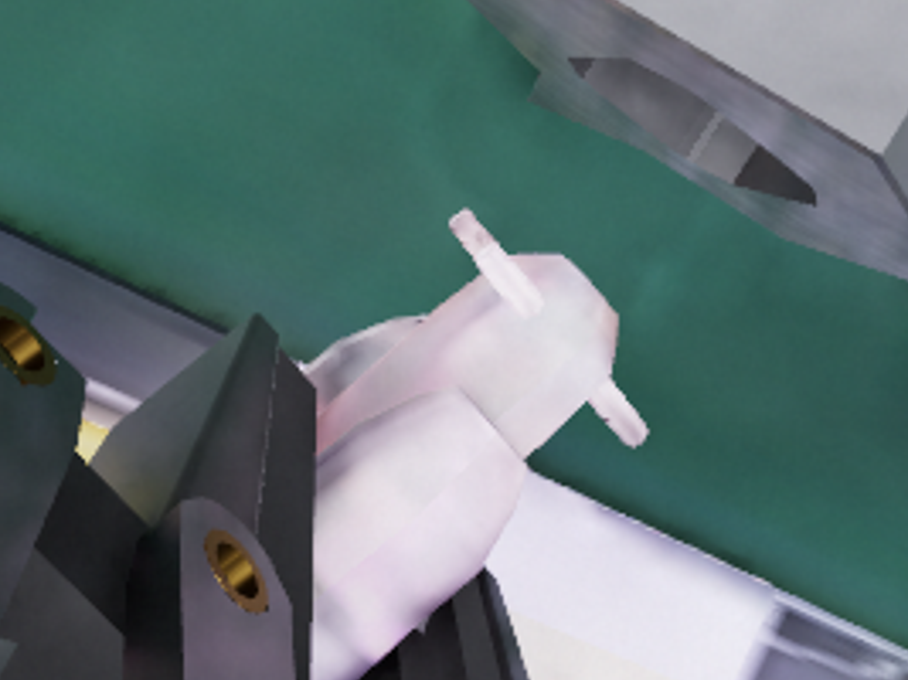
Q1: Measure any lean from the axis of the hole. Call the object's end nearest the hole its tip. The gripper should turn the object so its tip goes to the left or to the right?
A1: So the tip goes to the left.
